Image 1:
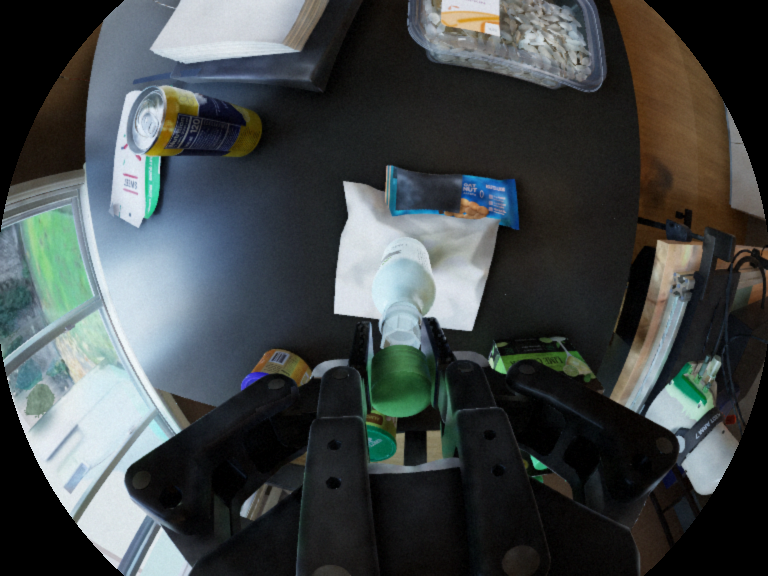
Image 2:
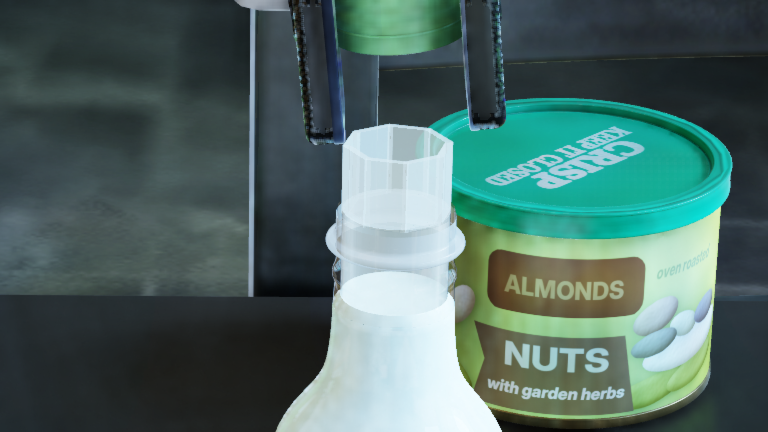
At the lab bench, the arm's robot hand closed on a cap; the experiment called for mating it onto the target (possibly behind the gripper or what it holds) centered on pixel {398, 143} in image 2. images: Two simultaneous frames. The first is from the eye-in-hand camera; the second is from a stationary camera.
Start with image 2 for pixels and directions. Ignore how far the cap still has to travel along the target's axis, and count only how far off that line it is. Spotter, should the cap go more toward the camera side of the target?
No
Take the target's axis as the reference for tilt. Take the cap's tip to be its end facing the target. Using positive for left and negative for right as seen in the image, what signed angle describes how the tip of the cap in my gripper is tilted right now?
-6°
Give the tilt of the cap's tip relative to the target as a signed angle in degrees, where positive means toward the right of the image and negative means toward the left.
+6°
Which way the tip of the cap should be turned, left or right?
It should be turned to the left.
